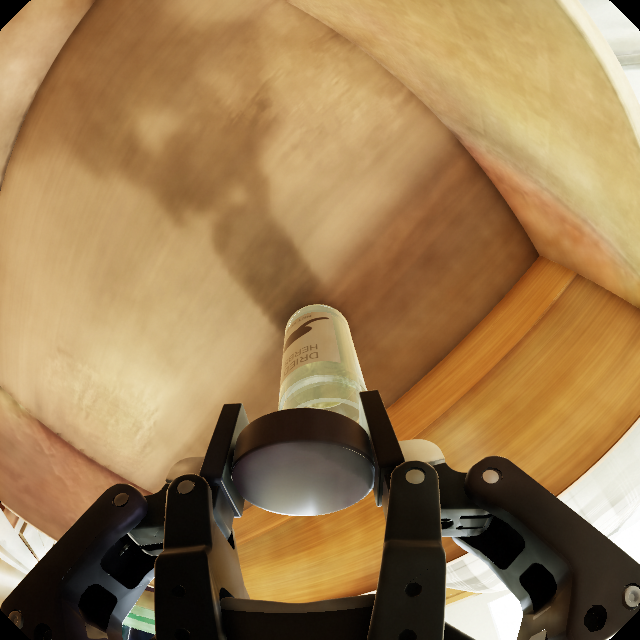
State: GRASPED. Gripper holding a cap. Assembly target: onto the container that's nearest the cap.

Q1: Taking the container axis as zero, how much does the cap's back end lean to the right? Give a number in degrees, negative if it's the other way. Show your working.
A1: Leading end at [303, 455]
10 mm back along its center line: [304, 480]
If it were straight, that would be at [304, 480]
The difference has a component of 0.2 px to the left
At about 3.33 px/mm, that's 0.2 / 3.33 = 0.1 mm
Its back end leans asin(0.1 / 10) = 1° that way, so its leading end points to the right
Answer: -1
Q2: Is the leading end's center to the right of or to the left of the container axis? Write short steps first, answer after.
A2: Leading end at [303, 455], container at [326, 431]
Gap along the axis ≈ 24.7 mm
Pushed straight on, it lands at [302, 404]
Its miss has a component of 22.7 px to the left
Scale that way ≈ 2.49 px/mm
Offset = 22.7 / 2.49 = 9.1 mm
Answer: left
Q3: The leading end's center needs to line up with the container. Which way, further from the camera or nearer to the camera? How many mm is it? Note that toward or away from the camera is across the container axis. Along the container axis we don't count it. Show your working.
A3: Leading end at [303, 455], container at [326, 431]
Gap along the axis ≈ 24.7 mm
Pushed straight on, it lands at [302, 404]
Its miss has a component of 28.3 px nearer to the camera
Scale that way ≈ 1.7 px/mm
Offset = 28.3 / 1.7 = 16.6 mm
Answer: further, 16.6 mm
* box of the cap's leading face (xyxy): [235, 407, 371, 489]
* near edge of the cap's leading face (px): [297, 407]
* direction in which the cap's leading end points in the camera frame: [-0.06, -0.45, 0.89]
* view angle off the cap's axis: 53 degrees
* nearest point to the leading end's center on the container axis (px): [332, 479]
